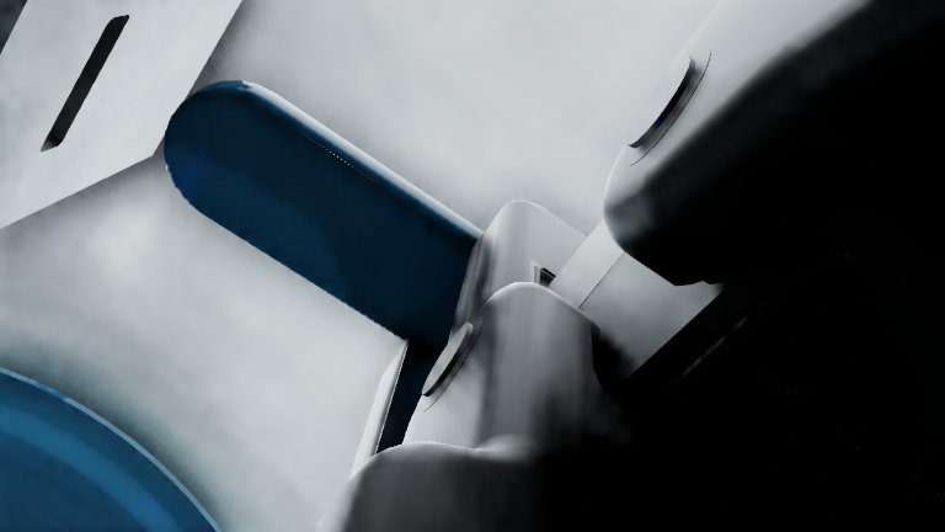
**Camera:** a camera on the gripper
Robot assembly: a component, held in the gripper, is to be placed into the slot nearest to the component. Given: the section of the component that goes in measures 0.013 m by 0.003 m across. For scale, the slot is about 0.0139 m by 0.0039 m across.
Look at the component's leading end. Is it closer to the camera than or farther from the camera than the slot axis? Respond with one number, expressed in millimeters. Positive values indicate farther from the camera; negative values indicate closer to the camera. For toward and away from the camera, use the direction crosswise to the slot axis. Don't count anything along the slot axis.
2.9
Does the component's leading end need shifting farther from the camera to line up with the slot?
no
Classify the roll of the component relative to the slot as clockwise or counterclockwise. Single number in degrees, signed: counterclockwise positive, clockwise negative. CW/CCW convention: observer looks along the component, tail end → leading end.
5
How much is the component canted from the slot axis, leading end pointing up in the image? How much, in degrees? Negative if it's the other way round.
-2
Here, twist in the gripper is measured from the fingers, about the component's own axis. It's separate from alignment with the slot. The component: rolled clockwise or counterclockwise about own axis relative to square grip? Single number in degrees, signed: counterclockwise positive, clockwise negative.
7
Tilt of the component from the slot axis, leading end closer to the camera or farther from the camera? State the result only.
closer
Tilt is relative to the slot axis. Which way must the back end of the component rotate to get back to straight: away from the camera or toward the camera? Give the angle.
Toward the camera, 5°
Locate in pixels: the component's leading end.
(174, 113)
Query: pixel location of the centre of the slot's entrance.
(84, 84)
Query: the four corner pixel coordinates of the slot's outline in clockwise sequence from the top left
(110, 18), (131, 13), (60, 145), (37, 154)
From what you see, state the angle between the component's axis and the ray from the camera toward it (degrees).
81
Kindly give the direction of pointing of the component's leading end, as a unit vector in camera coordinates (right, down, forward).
[-0.83, -0.54, -0.13]
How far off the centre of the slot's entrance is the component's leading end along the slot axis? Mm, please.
6.9 mm
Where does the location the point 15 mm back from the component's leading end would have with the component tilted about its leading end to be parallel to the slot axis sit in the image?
(314, 212)
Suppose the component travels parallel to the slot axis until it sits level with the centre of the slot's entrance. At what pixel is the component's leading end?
(109, 68)
